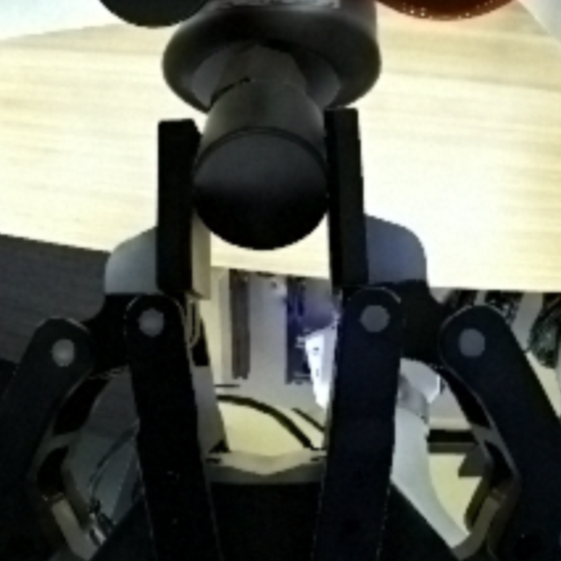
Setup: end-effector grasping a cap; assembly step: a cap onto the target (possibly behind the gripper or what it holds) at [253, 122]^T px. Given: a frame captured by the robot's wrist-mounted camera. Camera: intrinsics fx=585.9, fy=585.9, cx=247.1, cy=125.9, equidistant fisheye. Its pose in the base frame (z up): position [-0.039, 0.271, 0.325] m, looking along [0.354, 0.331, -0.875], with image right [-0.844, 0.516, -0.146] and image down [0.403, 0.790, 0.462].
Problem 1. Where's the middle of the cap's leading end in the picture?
(264, 137)
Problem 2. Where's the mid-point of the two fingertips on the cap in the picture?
(262, 125)
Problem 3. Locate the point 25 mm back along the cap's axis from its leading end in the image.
(261, 188)
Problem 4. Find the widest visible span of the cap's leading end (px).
122 px
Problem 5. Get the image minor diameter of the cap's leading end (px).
112 px
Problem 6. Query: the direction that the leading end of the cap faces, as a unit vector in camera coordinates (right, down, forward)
[0.06, -0.40, 0.91]
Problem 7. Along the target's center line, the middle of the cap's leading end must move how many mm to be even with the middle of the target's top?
6.7 mm
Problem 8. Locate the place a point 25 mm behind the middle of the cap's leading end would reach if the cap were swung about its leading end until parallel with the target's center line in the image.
(250, 195)
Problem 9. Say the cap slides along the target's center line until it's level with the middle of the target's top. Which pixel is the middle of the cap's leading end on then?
(267, 125)
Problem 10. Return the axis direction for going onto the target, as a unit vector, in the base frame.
[0.00, 0.00, -1.00]
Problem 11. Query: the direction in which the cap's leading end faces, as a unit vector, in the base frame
[0.11, 0.01, -0.99]
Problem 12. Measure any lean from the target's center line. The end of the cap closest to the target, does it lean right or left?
It leans left.
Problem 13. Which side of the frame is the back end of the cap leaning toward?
Right
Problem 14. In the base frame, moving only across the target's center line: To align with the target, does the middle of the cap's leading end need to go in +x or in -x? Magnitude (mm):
+x, 3.0 mm
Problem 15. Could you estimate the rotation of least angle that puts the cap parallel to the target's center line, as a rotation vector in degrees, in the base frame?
[-1, 7, 0]
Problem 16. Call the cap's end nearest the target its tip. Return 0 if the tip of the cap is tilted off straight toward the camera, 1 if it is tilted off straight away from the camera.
1
